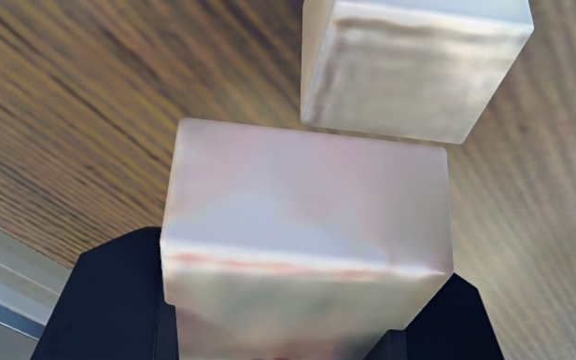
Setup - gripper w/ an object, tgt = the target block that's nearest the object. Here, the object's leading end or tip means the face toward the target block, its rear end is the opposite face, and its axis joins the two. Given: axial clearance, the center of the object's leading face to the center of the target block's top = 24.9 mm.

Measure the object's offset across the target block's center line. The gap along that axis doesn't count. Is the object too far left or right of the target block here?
left

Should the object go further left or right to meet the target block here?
right

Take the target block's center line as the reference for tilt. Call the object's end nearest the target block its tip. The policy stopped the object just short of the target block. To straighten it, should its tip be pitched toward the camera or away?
Its tip should be pitched away from the camera.

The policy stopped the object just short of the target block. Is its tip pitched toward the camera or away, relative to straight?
Its tip is pitched toward the camera.

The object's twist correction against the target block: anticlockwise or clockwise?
The twist correction is clockwise.

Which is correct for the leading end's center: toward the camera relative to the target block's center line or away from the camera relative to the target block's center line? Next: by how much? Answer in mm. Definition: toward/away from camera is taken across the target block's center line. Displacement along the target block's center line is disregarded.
5 mm away

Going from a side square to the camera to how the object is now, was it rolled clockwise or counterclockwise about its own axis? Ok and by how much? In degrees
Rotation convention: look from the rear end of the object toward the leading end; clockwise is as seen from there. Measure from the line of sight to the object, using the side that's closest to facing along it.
5.2 deg clockwise

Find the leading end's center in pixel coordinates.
(282, 243)

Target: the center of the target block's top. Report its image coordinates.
(406, 82)

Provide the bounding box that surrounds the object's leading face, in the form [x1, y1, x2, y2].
[179, 113, 448, 318]

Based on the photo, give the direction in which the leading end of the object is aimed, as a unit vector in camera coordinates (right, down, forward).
[0.06, -0.87, 0.48]

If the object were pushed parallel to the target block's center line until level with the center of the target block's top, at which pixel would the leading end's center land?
(288, 107)
